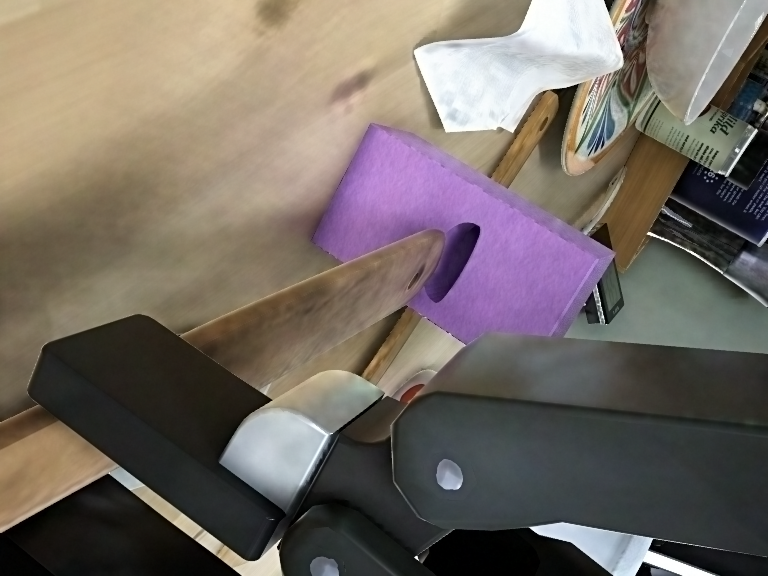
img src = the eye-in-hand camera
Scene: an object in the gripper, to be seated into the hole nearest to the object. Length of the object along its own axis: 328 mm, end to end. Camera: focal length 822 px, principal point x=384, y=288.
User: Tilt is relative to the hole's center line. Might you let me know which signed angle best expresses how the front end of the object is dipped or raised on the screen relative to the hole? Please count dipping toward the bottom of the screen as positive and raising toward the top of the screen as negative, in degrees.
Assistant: -5°

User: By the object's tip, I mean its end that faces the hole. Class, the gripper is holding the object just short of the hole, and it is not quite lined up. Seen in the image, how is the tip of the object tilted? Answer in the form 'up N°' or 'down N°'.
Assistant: up 5°

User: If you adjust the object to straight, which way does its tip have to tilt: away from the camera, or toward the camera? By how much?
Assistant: Toward the camera, 2 degrees

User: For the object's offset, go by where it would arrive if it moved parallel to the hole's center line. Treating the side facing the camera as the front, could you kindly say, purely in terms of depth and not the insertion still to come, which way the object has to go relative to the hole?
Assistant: Toward the front

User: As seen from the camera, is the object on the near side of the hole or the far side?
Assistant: far
